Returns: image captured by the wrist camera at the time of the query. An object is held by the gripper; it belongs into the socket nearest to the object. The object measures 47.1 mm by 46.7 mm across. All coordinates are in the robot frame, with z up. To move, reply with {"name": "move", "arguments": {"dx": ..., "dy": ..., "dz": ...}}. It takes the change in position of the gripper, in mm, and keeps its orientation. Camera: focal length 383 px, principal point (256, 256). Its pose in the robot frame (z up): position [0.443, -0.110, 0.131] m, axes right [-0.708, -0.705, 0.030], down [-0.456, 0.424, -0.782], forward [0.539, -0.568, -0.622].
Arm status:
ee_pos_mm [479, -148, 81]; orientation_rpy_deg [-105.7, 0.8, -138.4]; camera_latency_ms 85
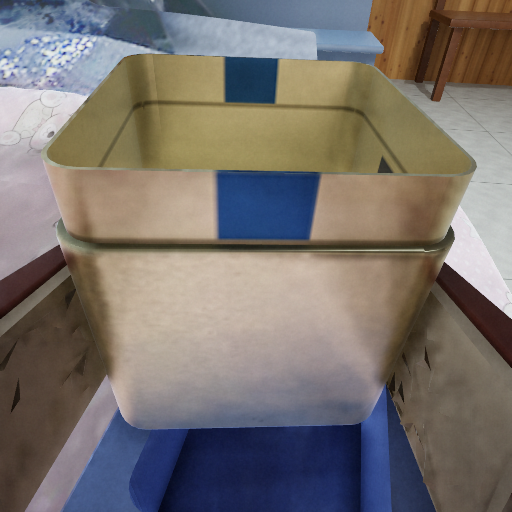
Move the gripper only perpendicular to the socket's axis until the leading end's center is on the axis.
{"name": "move", "arguments": {"dx": -14, "dy": 5, "dz": 0}}

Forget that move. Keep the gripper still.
{"name": "move", "arguments": {"dx": 0, "dy": 0, "dz": 0}}
